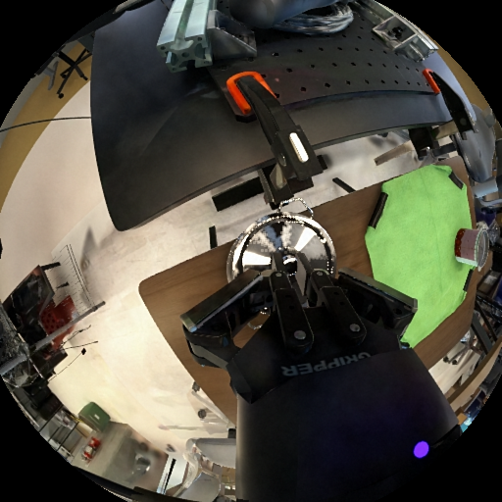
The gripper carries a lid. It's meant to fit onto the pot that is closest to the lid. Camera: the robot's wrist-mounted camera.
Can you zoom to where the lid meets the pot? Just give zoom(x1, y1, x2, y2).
zoom(150, 160, 380, 390)
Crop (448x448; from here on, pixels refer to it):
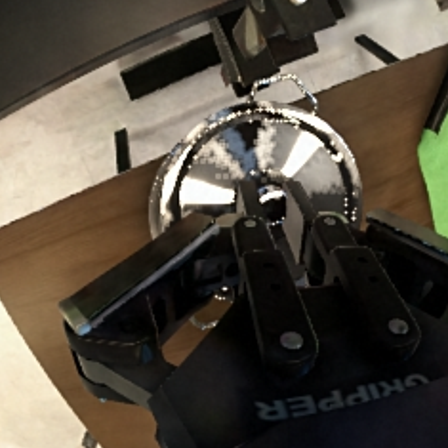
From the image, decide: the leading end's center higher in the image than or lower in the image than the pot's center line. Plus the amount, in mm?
higher, 7.6 mm
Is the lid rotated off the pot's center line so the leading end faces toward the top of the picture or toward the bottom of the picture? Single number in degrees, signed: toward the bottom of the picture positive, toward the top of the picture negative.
11
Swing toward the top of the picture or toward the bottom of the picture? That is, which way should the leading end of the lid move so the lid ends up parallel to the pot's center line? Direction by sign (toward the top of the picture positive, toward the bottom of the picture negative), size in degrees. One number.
11
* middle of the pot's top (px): [247, 214]
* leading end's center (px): [266, 204]
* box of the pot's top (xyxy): [149, 115, 340, 302]
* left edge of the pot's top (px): [147, 214]
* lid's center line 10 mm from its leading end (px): [270, 205]
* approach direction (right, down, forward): [0.01, -0.15, 0.99]
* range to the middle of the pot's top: 18.9 cm
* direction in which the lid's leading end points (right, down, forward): [0.01, 0.03, 1.00]
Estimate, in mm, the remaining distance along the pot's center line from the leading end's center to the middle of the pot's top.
Can't tell exactly from this far: about 0 to 15 mm. A closer look would help.
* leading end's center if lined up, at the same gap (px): [250, 220]
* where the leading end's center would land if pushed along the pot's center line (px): [262, 199]
